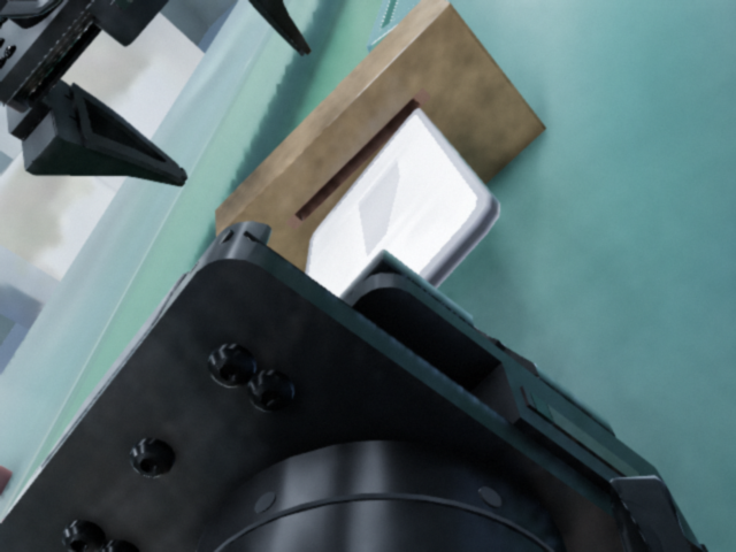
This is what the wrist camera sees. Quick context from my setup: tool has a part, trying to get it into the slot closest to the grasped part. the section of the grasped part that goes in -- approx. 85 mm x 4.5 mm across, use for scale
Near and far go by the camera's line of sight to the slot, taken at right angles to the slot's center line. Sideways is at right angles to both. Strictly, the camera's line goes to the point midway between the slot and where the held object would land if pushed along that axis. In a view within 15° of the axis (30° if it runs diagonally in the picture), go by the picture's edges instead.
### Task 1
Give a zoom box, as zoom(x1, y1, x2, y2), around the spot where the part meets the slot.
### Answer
zoom(260, 20, 620, 380)
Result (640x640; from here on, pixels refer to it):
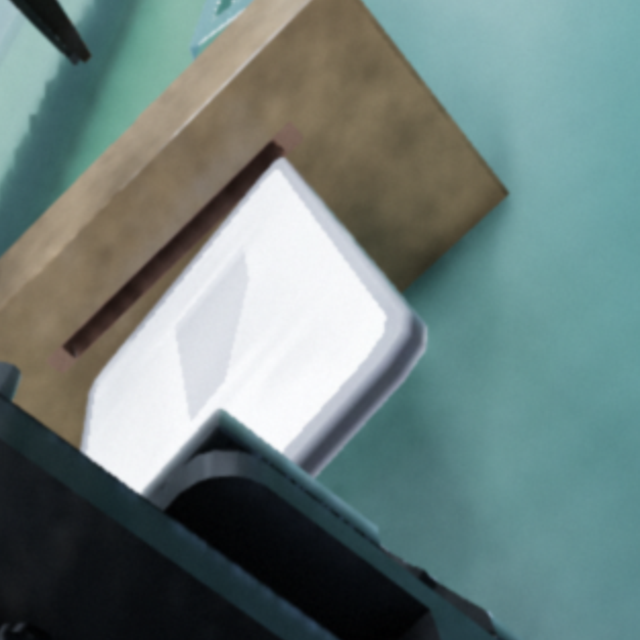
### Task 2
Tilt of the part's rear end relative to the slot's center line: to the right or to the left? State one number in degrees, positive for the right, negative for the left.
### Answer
-5
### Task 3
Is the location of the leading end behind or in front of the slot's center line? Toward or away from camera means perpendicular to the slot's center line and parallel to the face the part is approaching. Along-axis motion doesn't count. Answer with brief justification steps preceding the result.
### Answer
Leading end at (188, 277), slot at (172, 252)
Gap along the axis ≈ 17.0 mm
Pushed straight in, it lands at (175, 257)
Its miss has a component of 6.3 px away from the viewer
Scale that way ≈ 3.18 px/mm
Offset = 6.3 / 3.18 = 2.0 mm
Final answer: Behind
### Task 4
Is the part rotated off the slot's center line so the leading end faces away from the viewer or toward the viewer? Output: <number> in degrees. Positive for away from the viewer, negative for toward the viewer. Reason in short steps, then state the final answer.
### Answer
If it were straight, the part would be seen about 24° from end-on
It's seen about 13° from end-on
Its rear end leans 24 - 13 = 11° toward the viewer, so its leading end points away from the viewer
Final answer: +11
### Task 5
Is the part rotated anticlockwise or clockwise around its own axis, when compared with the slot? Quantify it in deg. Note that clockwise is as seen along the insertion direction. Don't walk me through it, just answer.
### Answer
Anticlockwise, 7°
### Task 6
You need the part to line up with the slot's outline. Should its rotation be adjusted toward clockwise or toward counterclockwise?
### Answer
It should be adjusted toward clockwise.
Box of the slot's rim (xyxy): [61, 138, 287, 359]
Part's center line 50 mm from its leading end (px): (194, 325)
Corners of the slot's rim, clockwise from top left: (61, 346), (273, 138), (287, 153), (76, 359)
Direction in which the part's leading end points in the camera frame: [-0.03, -0.37, 0.93]
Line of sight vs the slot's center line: 22°
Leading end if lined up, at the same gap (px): (184, 272)
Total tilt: 13°
